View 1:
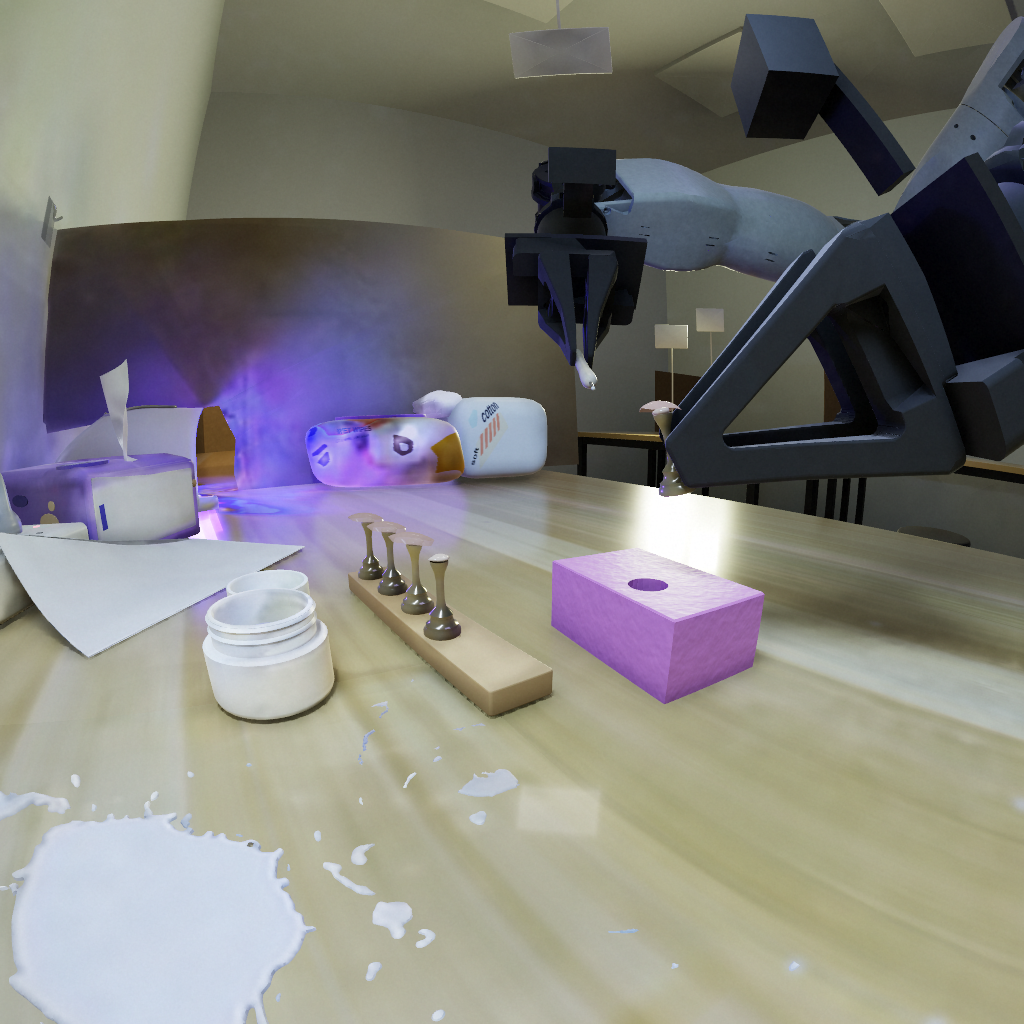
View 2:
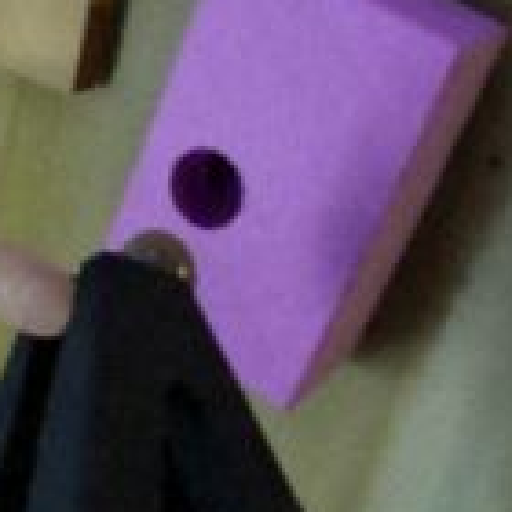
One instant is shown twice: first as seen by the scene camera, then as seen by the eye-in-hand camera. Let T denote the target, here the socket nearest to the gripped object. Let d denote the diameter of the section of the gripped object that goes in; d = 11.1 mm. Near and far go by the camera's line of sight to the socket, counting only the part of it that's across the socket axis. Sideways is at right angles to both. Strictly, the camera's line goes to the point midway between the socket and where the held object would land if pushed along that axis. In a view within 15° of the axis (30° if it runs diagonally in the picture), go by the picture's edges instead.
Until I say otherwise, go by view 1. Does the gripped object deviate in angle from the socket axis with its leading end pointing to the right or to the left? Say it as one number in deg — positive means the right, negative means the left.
13
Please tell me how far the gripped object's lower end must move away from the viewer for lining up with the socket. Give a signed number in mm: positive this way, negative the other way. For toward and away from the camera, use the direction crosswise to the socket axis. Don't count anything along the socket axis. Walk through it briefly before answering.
View 1: leading end at [678, 492], socket at [648, 584]
View 2: leading end at [160, 276], socket at [205, 189]
Let g be the gap along the axis, d the offset away from view 1's camera, and s the offset to the right in view 1
s ≈ 7.1 mm
In view 1 it looks 26.6 mm out along the axis: 0.95 g + 0.32 d - 0.01 s = 26.6
In view 2 it looks 9.2 mm out along the axis: 0.52 g - 0.85 d + 0.06 s = 9.2
Solving: g = 26.2 mm, d = 5.7 mm
Final answer: -5.7
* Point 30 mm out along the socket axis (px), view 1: [653, 480]
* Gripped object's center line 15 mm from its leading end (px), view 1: [668, 440]
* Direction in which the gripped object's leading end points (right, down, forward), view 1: [0.23, 0.96, 0.15]
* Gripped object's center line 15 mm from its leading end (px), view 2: [78, 284]
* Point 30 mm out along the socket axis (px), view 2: [87, 241]
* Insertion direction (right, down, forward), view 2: [0.49, -0.18, 0.85]
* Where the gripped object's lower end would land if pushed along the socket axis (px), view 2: [256, 225]
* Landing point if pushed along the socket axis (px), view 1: [672, 580]
